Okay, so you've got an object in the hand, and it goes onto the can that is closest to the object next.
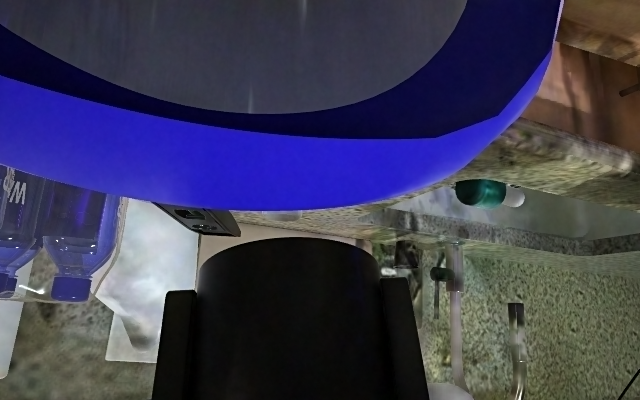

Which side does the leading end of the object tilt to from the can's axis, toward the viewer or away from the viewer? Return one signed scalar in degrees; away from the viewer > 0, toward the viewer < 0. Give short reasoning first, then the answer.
If it were straight, the object would be seen about 85° from end-on
It's seen about 68° from end-on
Its back end leans 85 - 68 = 17° toward the viewer, so its leading end points away from the viewer
=> 17

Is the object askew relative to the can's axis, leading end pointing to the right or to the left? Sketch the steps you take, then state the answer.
Leading end at (290,276)
30 mm back along its center line: (293,387)
If it were straight, that would be at (282,387)
The difference has a component of 9.6 px to the right
At about 3.8 px/mm, that's 9.6 / 3.8 = 2.5 mm
Its back end leans asin(2.5 / 30) = 5° that way, so its leading end points to the left
=> left
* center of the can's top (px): (281,218)
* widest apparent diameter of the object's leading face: 181 px
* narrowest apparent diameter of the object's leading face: 68 px
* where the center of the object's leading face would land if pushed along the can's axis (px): (294,218)
